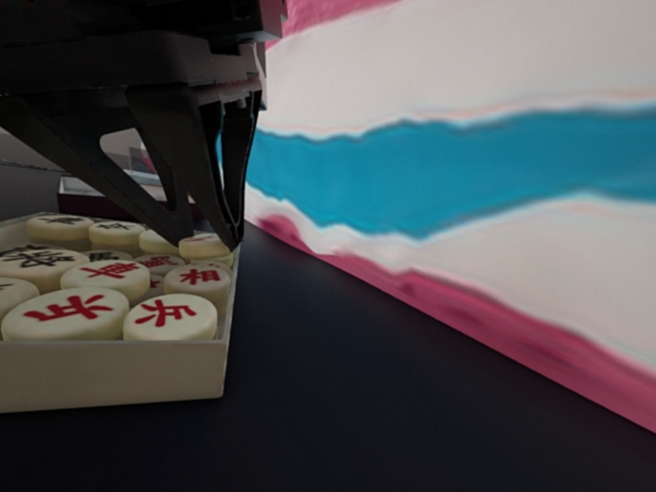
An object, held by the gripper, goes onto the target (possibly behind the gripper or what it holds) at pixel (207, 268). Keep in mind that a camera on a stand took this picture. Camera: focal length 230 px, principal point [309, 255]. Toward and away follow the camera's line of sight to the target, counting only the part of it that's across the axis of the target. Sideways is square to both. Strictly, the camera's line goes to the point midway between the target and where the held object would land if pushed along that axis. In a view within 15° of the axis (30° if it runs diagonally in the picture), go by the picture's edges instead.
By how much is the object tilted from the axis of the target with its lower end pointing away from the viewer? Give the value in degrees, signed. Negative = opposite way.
-9
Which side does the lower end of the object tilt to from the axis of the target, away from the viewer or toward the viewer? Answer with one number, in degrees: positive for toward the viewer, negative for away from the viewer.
+9
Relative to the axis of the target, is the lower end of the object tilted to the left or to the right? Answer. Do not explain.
right
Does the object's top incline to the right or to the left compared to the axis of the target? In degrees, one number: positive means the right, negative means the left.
-9
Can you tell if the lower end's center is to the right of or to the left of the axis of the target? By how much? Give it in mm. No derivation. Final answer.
0.6 mm left
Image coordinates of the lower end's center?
[207, 254]
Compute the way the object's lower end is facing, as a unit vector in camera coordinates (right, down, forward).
[0.01, 0.97, 0.22]
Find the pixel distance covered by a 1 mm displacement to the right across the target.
1.9
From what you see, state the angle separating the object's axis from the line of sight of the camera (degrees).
79
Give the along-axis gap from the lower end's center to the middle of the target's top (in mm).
8.7
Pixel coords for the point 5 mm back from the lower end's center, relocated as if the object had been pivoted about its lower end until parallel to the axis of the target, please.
[208, 246]
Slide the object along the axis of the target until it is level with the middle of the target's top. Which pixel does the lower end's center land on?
[206, 268]
